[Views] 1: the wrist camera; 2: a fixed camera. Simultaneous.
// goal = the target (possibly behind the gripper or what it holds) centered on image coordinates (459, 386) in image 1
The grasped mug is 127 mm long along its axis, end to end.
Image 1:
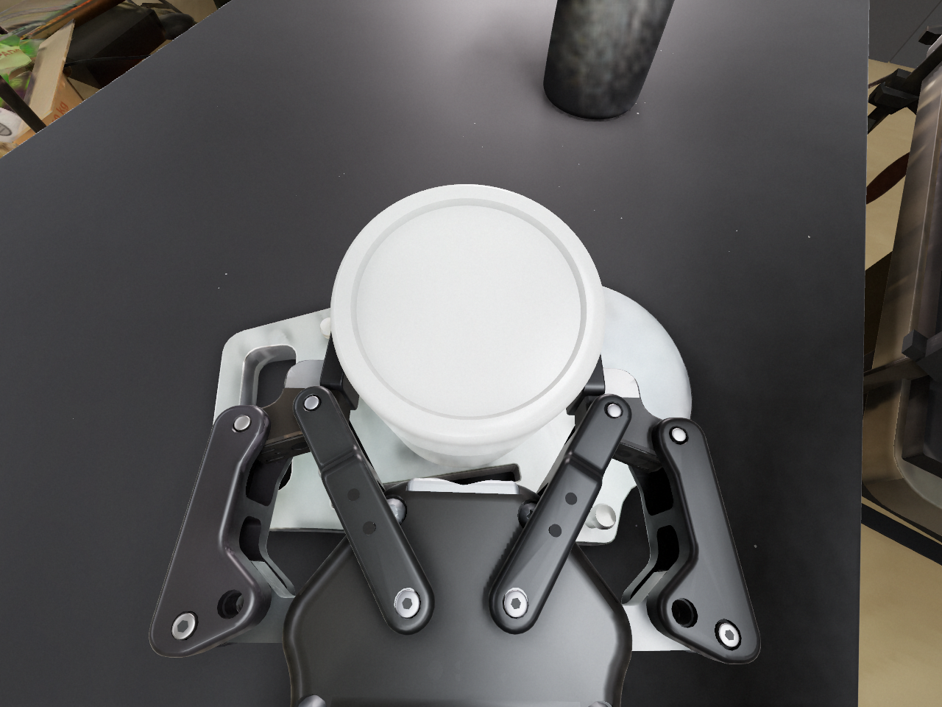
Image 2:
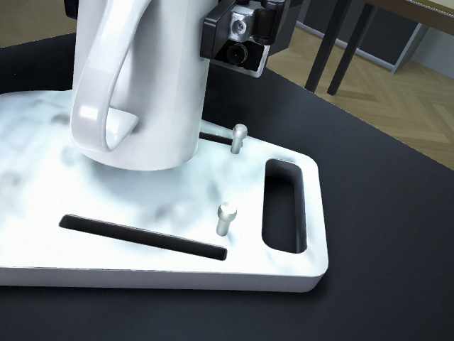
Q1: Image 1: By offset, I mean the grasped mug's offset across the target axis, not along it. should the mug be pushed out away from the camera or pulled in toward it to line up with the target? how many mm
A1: pushed out away from the camera, 8.1 mm
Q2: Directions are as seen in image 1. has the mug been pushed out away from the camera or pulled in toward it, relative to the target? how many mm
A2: pulled in toward the camera, 8.1 mm
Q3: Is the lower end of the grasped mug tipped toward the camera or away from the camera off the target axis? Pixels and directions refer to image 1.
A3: away
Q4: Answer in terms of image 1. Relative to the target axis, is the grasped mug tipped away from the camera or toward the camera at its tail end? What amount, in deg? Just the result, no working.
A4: toward, 13°
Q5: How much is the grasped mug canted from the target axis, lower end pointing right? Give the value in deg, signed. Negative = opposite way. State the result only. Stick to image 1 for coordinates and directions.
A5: -1
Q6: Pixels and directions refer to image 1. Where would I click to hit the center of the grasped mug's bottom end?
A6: (461, 386)
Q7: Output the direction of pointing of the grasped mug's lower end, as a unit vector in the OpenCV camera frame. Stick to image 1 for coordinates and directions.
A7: [-0.04, 0.24, 0.97]
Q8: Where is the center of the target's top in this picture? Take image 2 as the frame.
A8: (132, 167)
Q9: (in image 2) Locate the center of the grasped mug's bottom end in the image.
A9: (136, 137)
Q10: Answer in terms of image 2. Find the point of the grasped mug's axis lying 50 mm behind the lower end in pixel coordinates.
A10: (144, 65)
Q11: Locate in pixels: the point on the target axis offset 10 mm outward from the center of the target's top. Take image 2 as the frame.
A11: (132, 157)
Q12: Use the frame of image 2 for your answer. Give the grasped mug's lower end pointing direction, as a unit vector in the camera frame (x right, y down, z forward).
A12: [-0.23, 0.84, 0.50]
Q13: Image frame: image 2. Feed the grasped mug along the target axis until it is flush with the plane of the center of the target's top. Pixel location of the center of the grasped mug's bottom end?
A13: (136, 159)
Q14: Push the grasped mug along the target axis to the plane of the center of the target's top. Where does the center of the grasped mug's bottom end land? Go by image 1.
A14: (461, 399)
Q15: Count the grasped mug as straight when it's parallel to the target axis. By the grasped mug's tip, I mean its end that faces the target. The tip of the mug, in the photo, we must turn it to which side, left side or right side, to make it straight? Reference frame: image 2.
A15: right
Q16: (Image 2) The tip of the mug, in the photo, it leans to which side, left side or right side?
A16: left
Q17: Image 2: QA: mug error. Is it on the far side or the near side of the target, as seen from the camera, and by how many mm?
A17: Far side, 7.9 mm
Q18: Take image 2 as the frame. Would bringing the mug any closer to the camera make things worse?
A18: No
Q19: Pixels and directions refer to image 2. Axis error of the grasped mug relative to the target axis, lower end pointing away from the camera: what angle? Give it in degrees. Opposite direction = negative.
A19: -12
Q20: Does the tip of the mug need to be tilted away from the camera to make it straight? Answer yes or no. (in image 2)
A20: yes
